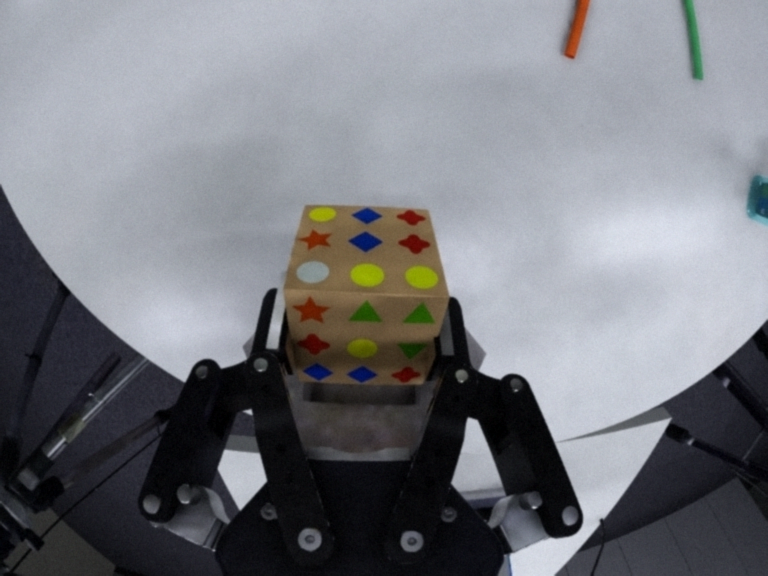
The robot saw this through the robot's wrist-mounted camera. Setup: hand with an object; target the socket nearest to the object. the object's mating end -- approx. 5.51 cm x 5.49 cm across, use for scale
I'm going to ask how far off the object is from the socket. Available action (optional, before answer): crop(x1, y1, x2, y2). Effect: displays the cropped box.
crop(220, 200, 480, 460)
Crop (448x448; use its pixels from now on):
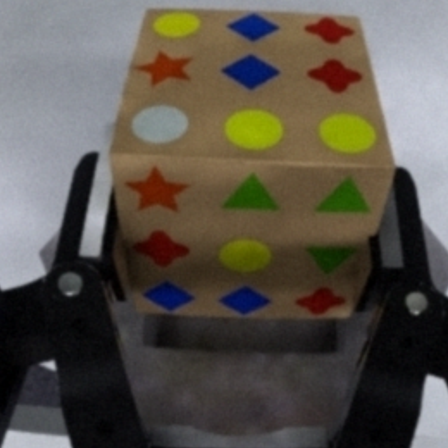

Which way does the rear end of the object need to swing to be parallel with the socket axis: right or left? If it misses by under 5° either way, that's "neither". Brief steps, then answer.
Leading end at [246, 235]
50 mm back along its center line: [249, 89]
If it were straight, that would be at [246, 108]
The difference has a component of 2.7 px right
At about 4.69 px/mm, that's 2.7 / 4.69 = 0.6 mm
Its rear end leans asin(0.6 / 50) = 1° that way, so its leading end points left
=> neither

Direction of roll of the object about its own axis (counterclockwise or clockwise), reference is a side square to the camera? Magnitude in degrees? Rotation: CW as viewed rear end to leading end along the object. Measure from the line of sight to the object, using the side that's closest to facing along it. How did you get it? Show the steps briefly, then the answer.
Across its leading end, its midline runs from [148, 233] to [344, 236]
Square to the camera, that would run from [148, 233] to [344, 236]
So it's rolled about 0°
=> 0°

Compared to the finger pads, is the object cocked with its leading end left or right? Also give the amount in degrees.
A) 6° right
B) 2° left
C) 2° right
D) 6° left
C

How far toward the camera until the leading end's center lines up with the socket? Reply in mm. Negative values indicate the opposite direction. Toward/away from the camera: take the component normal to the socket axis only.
0.7

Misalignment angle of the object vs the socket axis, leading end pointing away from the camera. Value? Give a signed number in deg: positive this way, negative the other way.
-7

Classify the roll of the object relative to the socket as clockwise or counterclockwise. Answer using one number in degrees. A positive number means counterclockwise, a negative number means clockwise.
1
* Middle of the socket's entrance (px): [247, 261]
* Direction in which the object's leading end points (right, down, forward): [-0.05, 0.73, 0.69]
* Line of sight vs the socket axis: 30°
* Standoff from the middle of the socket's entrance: 13.3 mm
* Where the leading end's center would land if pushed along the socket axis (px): [246, 259]
